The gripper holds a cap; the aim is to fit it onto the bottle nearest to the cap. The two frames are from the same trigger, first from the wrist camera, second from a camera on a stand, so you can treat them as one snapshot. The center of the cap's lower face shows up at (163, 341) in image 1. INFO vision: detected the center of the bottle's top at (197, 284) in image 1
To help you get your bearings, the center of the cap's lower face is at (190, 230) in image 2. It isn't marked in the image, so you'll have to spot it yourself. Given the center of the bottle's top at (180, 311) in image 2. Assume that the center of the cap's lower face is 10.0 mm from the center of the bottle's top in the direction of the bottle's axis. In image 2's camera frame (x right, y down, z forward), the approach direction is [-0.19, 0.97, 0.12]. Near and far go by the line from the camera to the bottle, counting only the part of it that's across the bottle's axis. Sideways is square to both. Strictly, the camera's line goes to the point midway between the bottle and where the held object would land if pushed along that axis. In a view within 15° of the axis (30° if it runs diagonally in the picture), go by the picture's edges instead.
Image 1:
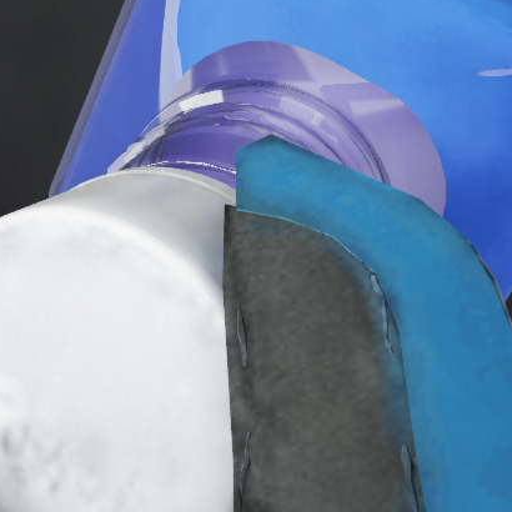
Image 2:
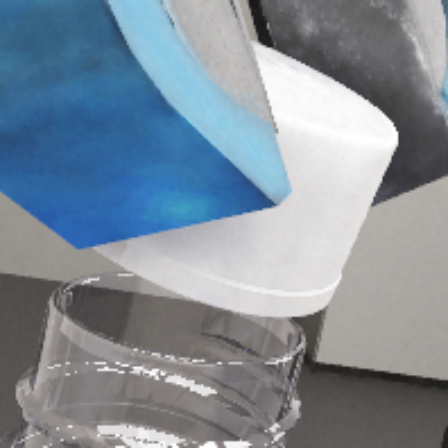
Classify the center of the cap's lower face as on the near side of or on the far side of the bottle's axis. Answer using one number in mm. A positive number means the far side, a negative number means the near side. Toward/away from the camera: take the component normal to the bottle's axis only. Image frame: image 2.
2.7

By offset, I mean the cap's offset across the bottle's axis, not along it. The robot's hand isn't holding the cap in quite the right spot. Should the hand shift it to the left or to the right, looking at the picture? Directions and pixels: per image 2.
It should shift it to the right.
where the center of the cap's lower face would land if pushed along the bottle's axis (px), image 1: (189, 302)
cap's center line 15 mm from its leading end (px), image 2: (234, 129)

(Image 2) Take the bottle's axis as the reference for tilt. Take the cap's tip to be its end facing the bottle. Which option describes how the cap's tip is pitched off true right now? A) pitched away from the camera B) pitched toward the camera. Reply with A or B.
A

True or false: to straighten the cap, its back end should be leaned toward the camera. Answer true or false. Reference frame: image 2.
false
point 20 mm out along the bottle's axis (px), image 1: (142, 367)
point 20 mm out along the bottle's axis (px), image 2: (209, 162)
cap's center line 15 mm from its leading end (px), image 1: (104, 380)
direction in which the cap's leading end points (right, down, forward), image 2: [-0.40, 0.89, 0.21]
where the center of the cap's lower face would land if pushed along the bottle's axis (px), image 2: (176, 303)
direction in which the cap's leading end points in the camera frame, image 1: [0.41, -0.12, 0.90]

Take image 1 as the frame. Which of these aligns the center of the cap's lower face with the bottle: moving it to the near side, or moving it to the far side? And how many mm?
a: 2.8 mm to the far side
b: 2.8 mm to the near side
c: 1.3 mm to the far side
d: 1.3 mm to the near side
b
